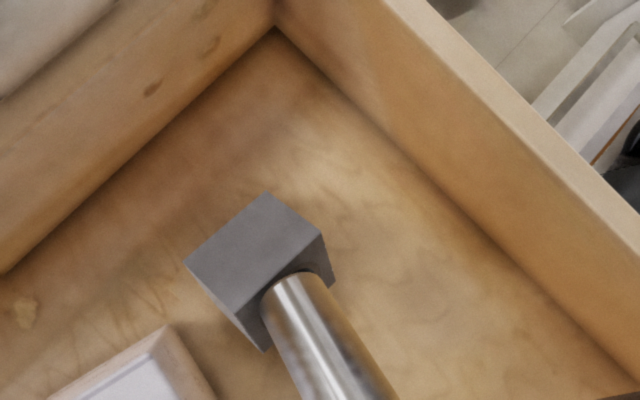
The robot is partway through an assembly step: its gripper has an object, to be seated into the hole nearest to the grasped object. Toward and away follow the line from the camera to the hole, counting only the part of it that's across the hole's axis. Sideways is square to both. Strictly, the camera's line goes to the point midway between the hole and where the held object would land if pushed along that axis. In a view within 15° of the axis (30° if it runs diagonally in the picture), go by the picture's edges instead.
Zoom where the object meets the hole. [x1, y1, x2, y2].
[220, 150, 470, 400]
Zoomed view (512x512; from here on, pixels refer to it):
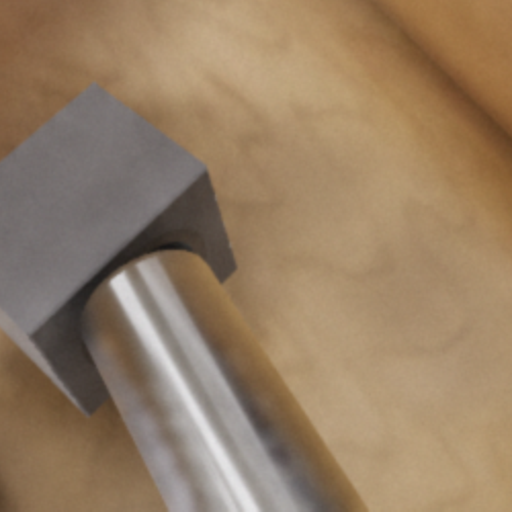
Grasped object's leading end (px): x=143, y=297
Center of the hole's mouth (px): x=146, y=298
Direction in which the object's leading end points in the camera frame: [-0.46, -0.60, 0.65]
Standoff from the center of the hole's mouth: 6 mm
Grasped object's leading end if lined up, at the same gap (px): x=167, y=317
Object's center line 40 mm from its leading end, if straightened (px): x=308, y=443
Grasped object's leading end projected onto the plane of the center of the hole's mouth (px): x=121, y=277

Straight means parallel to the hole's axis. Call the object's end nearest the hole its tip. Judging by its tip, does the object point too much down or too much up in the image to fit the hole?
up

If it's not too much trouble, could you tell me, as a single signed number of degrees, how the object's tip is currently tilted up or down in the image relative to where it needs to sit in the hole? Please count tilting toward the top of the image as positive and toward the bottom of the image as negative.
+15°

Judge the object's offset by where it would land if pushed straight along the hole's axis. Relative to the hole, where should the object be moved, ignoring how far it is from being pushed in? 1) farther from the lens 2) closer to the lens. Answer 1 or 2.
1

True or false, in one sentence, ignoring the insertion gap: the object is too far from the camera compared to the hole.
False, it is not too far from the camera.

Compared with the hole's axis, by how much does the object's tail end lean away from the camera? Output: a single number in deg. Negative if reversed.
-7

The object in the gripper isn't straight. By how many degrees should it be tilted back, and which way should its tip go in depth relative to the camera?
7°, tip toward the camera
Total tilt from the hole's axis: 17°
